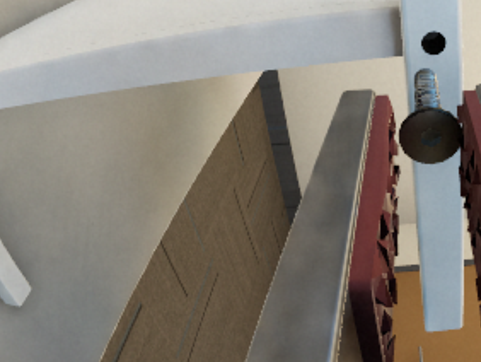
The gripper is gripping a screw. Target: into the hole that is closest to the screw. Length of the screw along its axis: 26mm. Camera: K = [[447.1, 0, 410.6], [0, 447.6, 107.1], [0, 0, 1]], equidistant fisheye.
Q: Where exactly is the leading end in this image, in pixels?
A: (425, 78)
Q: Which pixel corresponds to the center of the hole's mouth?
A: (433, 43)
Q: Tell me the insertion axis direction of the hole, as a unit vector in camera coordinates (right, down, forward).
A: [-0.07, -0.45, 0.89]
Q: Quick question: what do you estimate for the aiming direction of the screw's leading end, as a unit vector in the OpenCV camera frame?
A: [-0.01, -0.43, 0.90]
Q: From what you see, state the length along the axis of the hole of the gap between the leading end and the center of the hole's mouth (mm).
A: 20.5 mm
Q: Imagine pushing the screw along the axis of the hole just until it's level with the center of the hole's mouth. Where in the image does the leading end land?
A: (417, 46)
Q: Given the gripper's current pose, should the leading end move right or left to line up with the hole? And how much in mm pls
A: Right, 4.2 mm
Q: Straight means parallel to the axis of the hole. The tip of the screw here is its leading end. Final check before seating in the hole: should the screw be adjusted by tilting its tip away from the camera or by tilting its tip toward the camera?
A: It should be adjusted by tilting its tip 2° toward the camera.
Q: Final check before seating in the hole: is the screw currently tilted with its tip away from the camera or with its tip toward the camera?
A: It is tilted with its tip 2° away from the camera.
